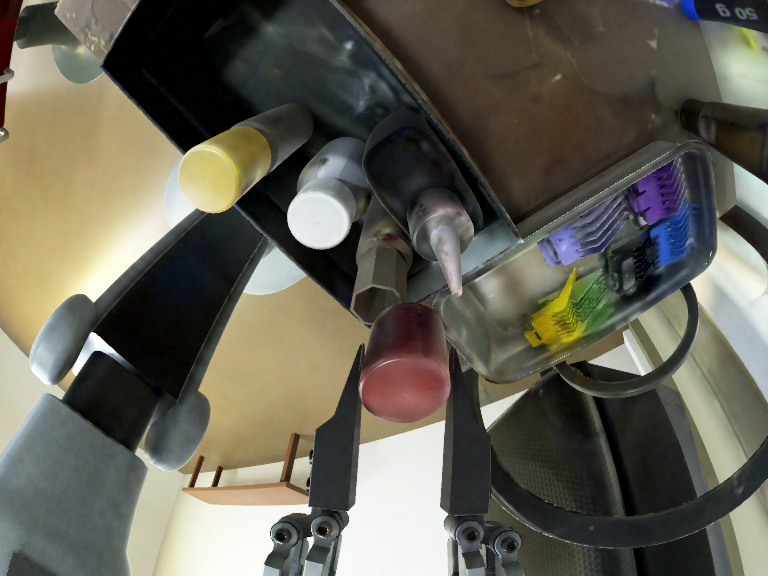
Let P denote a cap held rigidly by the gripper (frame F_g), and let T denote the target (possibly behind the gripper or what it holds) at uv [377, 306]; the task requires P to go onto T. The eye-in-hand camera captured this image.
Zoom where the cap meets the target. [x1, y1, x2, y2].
[300, 250, 530, 480]
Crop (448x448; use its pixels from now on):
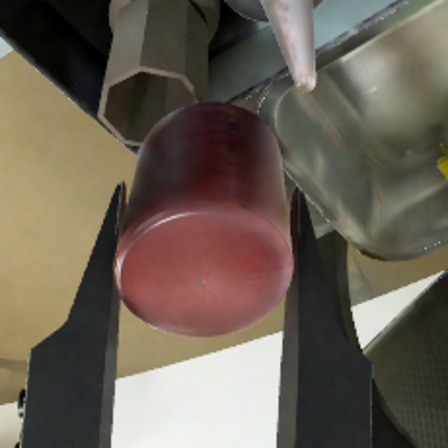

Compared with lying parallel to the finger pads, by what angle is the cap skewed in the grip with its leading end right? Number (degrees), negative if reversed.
0

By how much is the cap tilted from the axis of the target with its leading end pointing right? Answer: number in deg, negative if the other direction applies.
1

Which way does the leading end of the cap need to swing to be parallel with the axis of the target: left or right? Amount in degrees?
1° left

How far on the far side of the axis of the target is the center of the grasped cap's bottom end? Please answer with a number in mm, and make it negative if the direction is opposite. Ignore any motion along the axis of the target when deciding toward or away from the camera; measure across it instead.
-0.6

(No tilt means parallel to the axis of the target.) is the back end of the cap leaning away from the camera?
no
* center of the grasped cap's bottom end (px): x=209, y=165
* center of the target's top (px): x=151, y=110
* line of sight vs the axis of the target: 41°
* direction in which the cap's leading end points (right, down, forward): [0.06, -0.41, 0.91]
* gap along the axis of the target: 17.7 mm
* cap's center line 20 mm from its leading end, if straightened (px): x=208, y=238
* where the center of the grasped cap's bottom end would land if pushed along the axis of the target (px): x=209, y=112
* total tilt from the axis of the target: 13°
